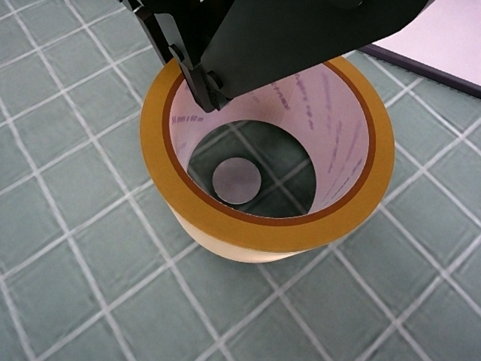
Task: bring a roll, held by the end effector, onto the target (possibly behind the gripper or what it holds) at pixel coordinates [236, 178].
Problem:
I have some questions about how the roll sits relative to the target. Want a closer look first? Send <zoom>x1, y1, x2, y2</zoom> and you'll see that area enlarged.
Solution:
<zoom>120, 60, 400, 340</zoom>
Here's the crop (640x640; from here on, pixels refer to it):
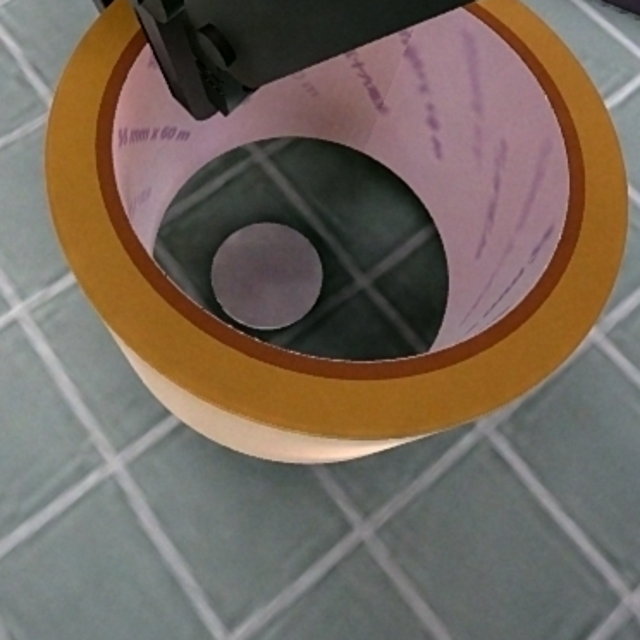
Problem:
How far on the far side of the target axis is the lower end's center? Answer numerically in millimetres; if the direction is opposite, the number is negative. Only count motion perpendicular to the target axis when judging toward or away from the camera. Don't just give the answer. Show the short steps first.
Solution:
Lower end at (303, 263), target at (267, 270)
Gap along the axis ≈ 4.8 mm
Pushed straight on, it lands at (302, 269)
Its miss has a component of 3.0 px away from the camera
Scale that way ≈ 3.69 px/mm
Offset = 3.0 / 3.69 = 0.8 mm
=> 0.8
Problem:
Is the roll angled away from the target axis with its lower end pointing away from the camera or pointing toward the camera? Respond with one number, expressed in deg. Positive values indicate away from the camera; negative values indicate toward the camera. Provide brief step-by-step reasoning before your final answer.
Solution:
Lower end at (303, 263)
50 mm back along its center line: (341, 150)
If it were straight, that would be at (319, 157)
The difference has a component of 9.2 px away from the camera
At about 5.23 px/mm, that's 9.2 / 5.23 = 1.8 mm
Its top leans asin(1.8 / 50) = 2° that way, so its lower end points toward the camera
=> -2
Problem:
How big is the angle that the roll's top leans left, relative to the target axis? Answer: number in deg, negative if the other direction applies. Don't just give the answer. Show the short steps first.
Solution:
Lower end at (303, 263)
50 mm back along its center line: (341, 150)
If it were straight, that would be at (319, 157)
The difference has a component of 22.4 px right
At about 6.0 px/mm, that's 22.4 / 6.0 = 3.7 mm
Its top leans asin(3.7 / 50) = 4° that way, so its lower end points left
=> -4
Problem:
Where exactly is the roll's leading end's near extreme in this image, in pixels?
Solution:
(292, 463)
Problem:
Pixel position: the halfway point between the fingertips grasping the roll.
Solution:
(189, 28)
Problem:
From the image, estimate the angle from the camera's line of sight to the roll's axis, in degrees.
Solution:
24
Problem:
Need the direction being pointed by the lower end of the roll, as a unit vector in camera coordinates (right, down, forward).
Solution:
[-0.09, 0.36, 0.93]
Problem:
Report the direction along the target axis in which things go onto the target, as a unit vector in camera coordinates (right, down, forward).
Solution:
[-0.01, 0.33, 0.94]
